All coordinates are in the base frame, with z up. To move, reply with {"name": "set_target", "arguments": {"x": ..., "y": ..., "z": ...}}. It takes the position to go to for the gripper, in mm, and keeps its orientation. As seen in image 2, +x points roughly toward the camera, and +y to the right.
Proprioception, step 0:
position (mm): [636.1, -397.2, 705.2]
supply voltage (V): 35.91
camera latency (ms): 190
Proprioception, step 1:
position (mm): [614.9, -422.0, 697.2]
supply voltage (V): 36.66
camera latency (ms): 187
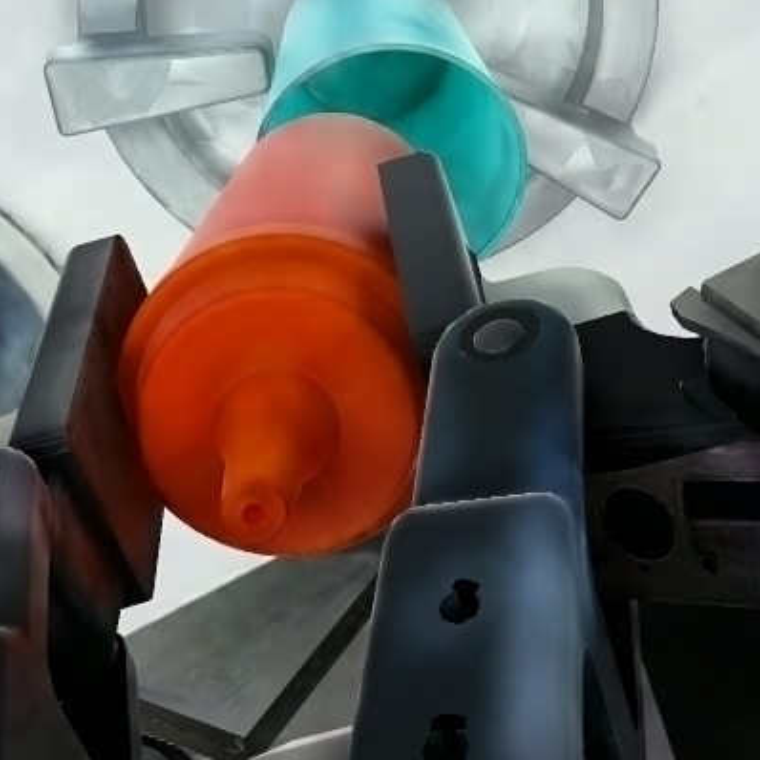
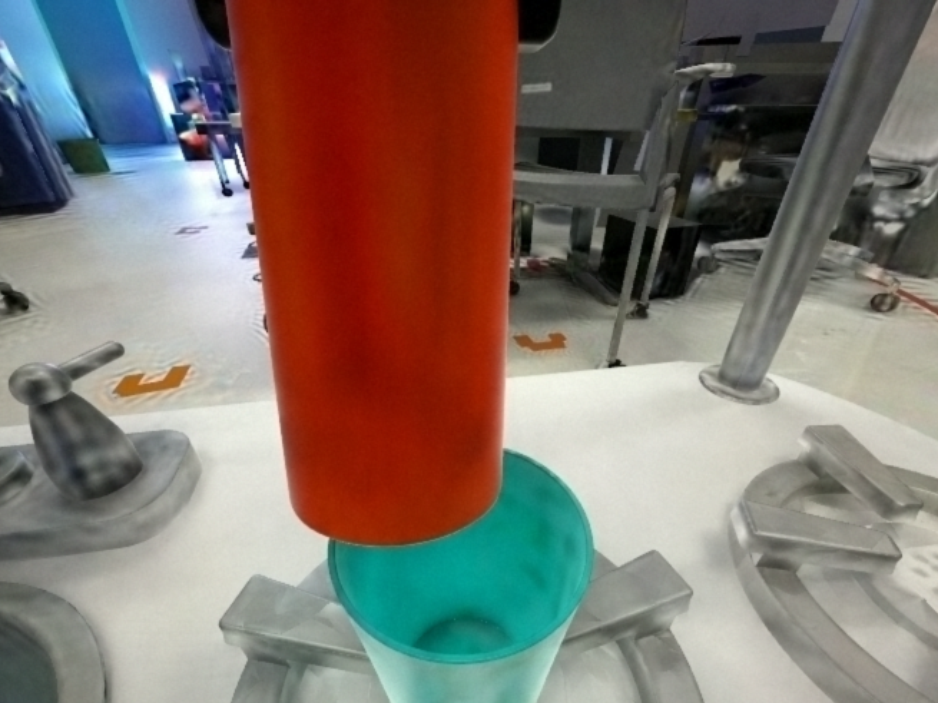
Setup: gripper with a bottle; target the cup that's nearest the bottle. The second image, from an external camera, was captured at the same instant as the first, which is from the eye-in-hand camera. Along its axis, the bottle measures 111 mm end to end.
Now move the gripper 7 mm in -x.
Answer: {"name": "set_target", "arguments": {"x": 607.9, "y": -422.0, "z": 697.2}}
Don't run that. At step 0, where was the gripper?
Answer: [636.1, -397.2, 705.2]
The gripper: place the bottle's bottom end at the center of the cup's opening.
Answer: {"name": "set_target", "arguments": {"x": 616.9, "y": -411.3, "z": 687.5}}
